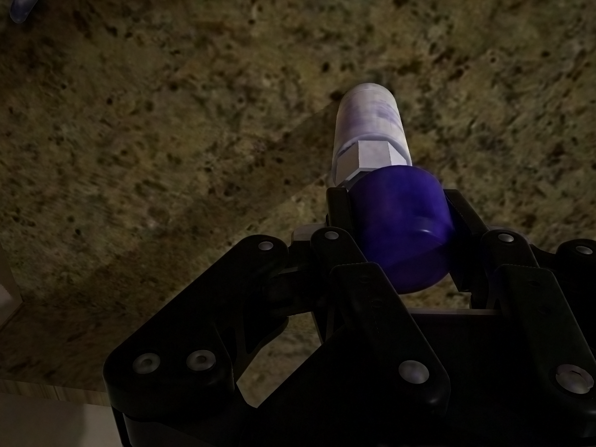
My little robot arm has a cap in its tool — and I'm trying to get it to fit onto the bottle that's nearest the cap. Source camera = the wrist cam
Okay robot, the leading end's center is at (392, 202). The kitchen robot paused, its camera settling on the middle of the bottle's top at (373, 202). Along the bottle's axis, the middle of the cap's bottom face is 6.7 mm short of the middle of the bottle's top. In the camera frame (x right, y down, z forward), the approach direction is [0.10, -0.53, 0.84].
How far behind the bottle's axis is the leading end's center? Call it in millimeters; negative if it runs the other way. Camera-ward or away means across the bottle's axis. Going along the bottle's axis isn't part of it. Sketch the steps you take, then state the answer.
Leading end at (392, 202), bottle at (373, 202)
Gap along the axis ≈ 6.7 mm
Pushed straight on, it lands at (391, 193)
Its miss has a component of 7.0 px toward the viewer
Scale that way ≈ 2.27 px/mm
Offset = 7.0 / 2.27 = 3.1 mm
Answer: -3.1
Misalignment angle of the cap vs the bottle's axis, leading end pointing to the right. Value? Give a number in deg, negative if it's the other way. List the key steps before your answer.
Leading end at (392, 202)
30 mm back along its center line: (405, 264)
If it were straight, that would be at (399, 248)
The difference has a component of 4.5 px to the right
At about 3.22 px/mm, that's 4.5 / 3.22 = 1.4 mm
Its back end leans asin(1.4 / 30) = 3° that way, so its leading end points to the left
Answer: -3
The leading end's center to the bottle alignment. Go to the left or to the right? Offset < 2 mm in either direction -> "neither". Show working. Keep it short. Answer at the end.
Leading end at (392, 202), bottle at (373, 202)
Gap along the axis ≈ 6.7 mm
Pushed straight on, it lands at (391, 193)
Its miss has a component of 19.1 px to the right
Scale that way ≈ 2.64 px/mm
Offset = 19.1 / 2.64 = 7.2 mm
Answer: Left
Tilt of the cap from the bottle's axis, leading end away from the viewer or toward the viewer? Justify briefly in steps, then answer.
Leading end at (392, 202)
30 mm back along its center line: (405, 264)
If it were straight, that would be at (399, 248)
The difference has a component of 17.9 px away from the viewer
At about 2.54 px/mm, that's 17.9 / 2.54 = 7.0 mm
Its back end leans asin(7.0 / 30) = 13° that way, so its leading end points toward the viewer
Answer: Toward
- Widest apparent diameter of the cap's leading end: 100 px
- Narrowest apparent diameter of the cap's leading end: 71 px
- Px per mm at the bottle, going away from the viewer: 2.2
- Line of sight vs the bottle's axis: 29°
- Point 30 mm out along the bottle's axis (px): (376, 246)
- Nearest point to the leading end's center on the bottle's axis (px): (373, 211)
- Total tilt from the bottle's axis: 14°
